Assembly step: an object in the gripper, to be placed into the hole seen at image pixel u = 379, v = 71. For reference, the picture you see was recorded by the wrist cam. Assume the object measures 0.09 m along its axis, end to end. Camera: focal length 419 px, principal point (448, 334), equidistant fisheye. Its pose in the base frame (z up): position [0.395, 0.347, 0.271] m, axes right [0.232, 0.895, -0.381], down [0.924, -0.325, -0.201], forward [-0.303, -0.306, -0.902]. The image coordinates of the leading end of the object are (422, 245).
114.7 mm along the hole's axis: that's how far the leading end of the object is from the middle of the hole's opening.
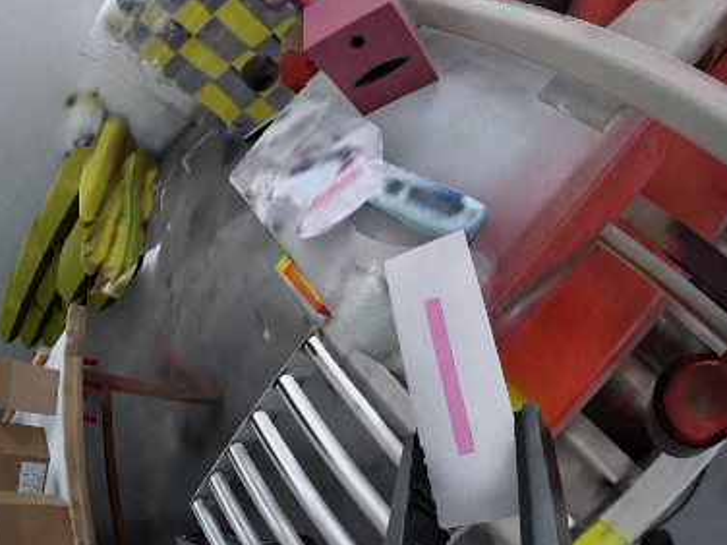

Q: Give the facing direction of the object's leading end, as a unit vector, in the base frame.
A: [-1.00, 0.02, 0.01]

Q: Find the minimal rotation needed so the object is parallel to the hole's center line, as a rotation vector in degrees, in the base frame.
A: [0, -1, 1]

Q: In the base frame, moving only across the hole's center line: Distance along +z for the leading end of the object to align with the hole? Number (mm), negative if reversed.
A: -9

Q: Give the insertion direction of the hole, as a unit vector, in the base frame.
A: [-1.00, 0.00, 0.00]

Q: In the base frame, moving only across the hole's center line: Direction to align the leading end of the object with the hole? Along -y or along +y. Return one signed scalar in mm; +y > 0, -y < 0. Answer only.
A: -3

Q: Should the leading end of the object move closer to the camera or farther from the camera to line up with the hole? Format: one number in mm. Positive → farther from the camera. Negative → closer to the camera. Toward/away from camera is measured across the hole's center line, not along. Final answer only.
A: 9

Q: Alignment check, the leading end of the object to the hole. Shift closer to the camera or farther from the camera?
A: Farther

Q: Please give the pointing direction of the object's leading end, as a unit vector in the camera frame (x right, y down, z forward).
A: [-0.22, -0.93, 0.29]

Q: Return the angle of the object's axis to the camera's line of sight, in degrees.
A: 61

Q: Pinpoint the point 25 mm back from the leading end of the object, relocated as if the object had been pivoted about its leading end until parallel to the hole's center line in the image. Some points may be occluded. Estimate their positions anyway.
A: (438, 312)

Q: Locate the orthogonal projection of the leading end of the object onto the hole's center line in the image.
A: (425, 258)

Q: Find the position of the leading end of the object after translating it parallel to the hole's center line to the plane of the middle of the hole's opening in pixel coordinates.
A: (376, 57)
